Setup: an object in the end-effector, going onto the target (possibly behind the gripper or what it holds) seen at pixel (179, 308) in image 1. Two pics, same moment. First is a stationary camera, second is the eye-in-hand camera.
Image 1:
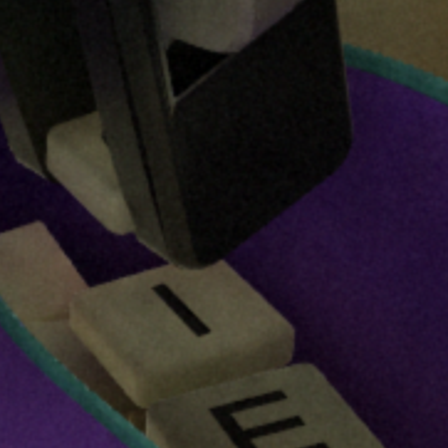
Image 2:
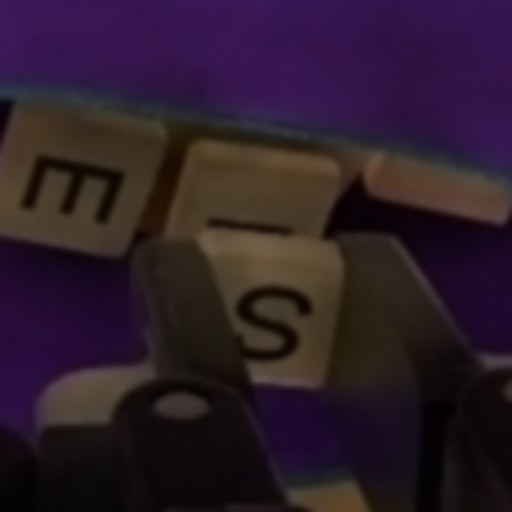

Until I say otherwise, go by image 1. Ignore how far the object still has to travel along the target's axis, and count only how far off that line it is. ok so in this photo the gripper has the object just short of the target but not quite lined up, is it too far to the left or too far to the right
too far to the left

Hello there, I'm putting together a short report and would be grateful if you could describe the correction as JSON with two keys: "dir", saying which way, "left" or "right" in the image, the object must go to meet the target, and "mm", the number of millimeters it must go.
{"dir": "right", "mm": 2.8}

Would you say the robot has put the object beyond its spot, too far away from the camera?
No

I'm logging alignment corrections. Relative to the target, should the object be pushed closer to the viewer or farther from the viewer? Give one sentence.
It should be pushed farther from the viewer.

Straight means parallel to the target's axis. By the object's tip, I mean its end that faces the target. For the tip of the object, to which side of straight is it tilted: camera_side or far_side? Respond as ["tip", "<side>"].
["tip", "camera_side"]

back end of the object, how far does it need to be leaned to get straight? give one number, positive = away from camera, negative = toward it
-2°

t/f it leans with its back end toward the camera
false

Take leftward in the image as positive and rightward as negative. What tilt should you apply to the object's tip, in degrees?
-3°

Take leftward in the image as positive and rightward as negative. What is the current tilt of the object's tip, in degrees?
3°

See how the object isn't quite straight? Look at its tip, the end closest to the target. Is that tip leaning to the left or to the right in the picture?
Left
